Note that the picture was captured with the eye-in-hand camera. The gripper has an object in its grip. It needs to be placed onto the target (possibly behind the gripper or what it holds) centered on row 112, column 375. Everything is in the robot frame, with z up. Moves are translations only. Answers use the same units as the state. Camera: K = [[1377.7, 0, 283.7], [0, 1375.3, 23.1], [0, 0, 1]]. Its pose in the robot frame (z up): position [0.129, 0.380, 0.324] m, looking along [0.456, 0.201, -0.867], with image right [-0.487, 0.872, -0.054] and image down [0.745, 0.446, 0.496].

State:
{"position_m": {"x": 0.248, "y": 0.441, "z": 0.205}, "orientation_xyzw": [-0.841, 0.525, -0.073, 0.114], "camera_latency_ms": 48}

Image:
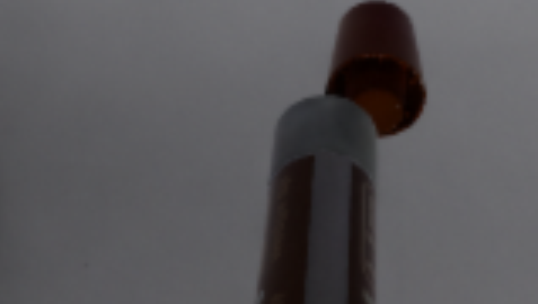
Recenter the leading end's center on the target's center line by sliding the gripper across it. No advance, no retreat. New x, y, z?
{"x": 0.246, "y": 0.450, "z": 0.205}

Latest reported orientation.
[-0.841, 0.525, -0.073, 0.114]
